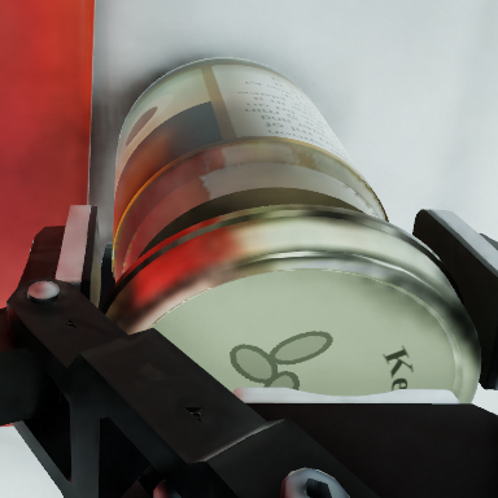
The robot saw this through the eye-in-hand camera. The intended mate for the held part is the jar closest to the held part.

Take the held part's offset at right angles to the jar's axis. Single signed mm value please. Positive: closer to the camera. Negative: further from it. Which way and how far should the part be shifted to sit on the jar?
-6
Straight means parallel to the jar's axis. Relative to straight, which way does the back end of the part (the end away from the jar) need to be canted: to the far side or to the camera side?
Camera side
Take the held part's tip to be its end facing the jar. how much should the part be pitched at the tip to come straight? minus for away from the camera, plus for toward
-6°
